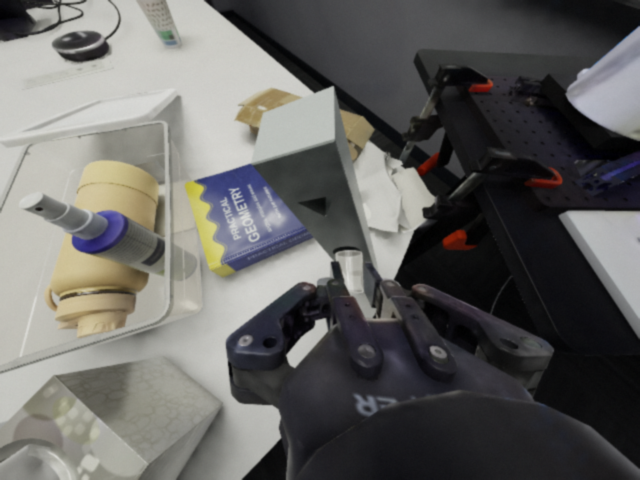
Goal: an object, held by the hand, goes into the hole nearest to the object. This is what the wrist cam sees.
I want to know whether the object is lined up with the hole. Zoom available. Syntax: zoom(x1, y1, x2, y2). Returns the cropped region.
zoom(300, 230, 400, 330)
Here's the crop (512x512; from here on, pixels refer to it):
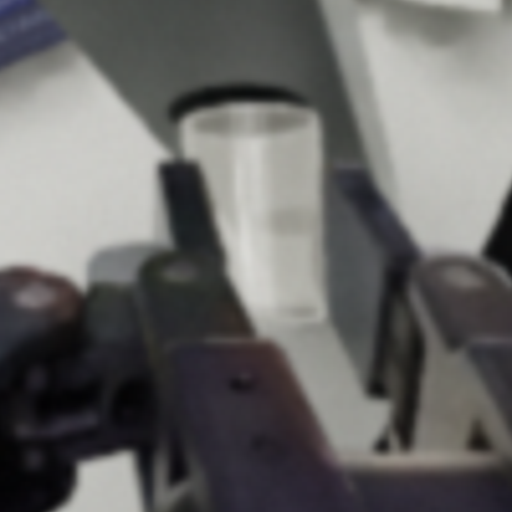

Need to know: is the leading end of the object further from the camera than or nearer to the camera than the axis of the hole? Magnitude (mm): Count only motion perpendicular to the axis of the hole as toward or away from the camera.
Can't tell exactly from this view: probably between 8.0 mm nearer and 3.0 mm further. I'd look again from closer, or from another side.
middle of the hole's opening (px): (237,111)
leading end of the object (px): (249,121)
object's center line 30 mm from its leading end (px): (257,293)
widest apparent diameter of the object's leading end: 136 px
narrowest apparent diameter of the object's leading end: 35 px
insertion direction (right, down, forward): [0.02, -0.90, 0.43]
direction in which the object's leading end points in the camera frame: [0.01, -0.94, 0.33]
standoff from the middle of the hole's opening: 2.0 mm
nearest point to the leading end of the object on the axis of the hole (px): (238,122)
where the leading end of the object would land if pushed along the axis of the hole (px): (249,110)
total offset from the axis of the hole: 2.1 mm
